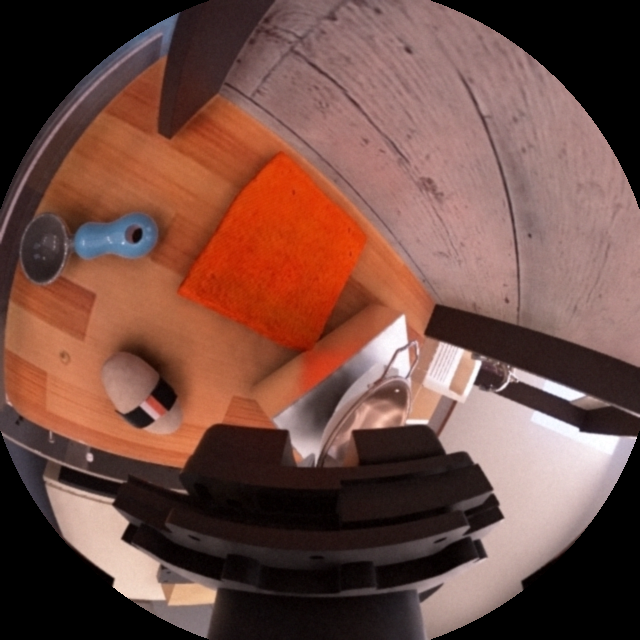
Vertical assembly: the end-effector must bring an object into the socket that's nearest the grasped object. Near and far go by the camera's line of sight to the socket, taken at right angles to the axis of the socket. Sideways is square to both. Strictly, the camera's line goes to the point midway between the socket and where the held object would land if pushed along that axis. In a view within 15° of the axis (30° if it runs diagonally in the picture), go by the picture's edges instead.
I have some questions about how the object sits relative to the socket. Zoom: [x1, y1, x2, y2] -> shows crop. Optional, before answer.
[210, 310, 460, 560]
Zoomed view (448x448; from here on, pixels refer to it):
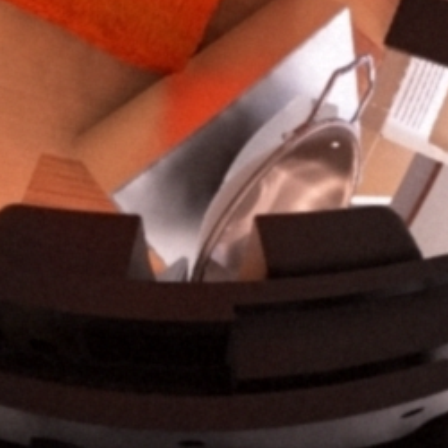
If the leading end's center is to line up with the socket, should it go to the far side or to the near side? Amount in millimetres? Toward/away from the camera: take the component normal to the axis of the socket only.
24.8 mm to the far side
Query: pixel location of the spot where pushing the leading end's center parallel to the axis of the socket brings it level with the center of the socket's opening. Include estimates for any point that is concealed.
(234, 197)
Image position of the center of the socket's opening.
(282, 179)
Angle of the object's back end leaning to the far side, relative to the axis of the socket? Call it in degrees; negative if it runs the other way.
1
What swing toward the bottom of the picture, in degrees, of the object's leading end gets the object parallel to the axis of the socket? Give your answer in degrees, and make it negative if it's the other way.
-4
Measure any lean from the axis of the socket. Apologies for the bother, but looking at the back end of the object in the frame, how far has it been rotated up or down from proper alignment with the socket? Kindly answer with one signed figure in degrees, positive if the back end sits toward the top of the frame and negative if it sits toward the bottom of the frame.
+4°
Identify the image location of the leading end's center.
(239, 202)
